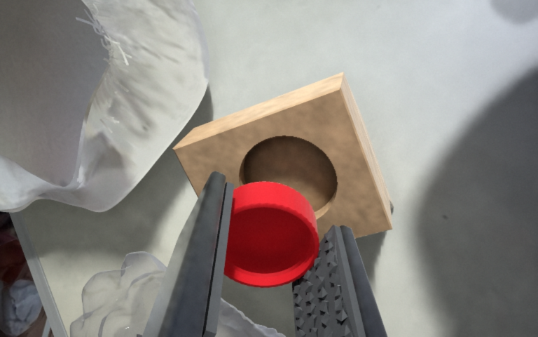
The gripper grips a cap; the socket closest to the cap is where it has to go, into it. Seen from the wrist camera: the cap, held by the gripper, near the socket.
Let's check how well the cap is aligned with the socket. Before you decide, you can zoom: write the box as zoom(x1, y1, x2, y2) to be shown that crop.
zoom(140, 80, 360, 300)
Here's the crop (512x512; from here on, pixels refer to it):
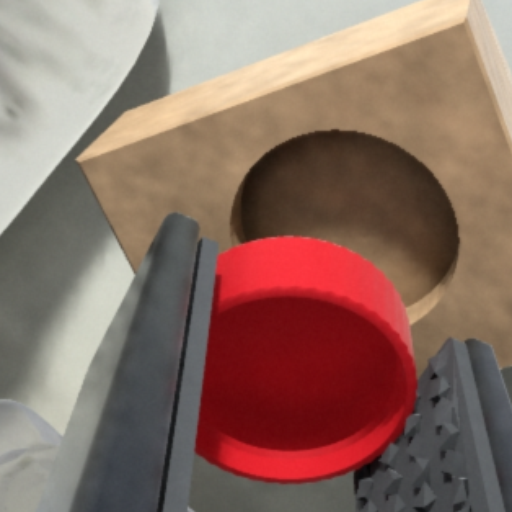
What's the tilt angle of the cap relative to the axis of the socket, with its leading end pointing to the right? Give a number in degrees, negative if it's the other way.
-12
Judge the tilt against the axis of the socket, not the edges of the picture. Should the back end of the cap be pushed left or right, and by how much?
Left, 12°
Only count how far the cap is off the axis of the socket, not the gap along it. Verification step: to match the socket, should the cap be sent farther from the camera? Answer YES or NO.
YES
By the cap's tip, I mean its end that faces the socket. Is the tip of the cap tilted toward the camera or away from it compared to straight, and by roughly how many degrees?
Toward the camera, 3°
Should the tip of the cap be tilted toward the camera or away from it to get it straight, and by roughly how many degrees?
Away from the camera, 3°
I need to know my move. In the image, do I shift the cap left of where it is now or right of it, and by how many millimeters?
Right of it, 2.3 mm
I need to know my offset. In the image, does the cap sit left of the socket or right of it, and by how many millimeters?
Left of it, 2.3 mm
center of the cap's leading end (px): [289, 332]
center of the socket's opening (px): [342, 239]
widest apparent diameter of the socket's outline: 232 px
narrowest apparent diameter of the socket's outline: 205 px
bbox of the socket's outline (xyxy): [230, 129, 459, 339]
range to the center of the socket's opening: 16.1 cm
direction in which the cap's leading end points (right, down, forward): [0.00, -0.51, 0.86]
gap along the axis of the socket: 31.7 mm
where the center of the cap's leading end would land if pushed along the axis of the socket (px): [330, 226]
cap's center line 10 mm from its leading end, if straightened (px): [272, 375]
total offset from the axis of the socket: 2.7 mm
